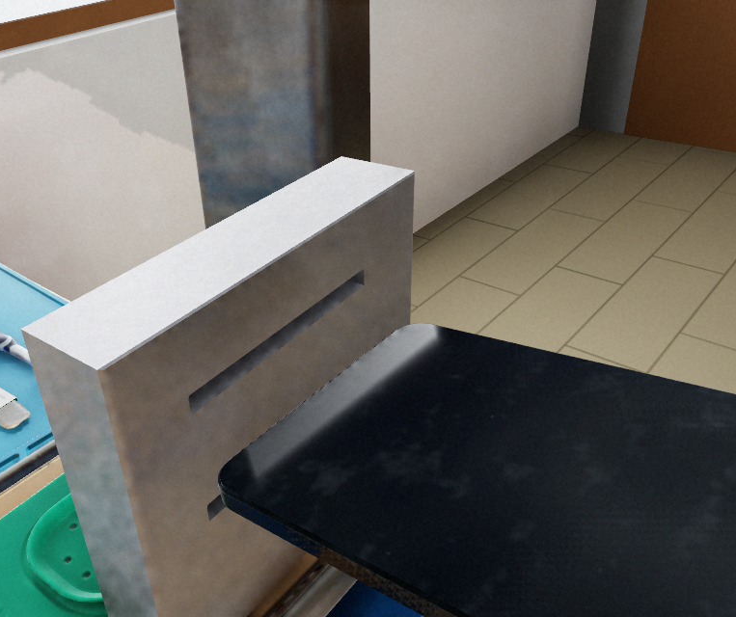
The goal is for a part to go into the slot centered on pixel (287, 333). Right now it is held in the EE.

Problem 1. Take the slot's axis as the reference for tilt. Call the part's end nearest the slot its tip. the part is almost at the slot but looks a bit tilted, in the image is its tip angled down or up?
its tip is angled down.
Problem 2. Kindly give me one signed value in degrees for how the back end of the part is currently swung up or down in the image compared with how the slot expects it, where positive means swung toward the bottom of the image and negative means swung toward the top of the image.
-4.0°
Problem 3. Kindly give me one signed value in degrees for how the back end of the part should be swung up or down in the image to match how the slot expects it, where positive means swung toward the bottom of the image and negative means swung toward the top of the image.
+4.0°
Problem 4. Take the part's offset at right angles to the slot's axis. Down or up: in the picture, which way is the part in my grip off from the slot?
down
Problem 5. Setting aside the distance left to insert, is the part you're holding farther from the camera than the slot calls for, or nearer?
Nearer
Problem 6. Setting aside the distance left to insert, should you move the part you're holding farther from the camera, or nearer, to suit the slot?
Farther
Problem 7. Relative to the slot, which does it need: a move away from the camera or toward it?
away
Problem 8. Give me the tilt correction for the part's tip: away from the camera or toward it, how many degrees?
Toward the camera, 7.3°
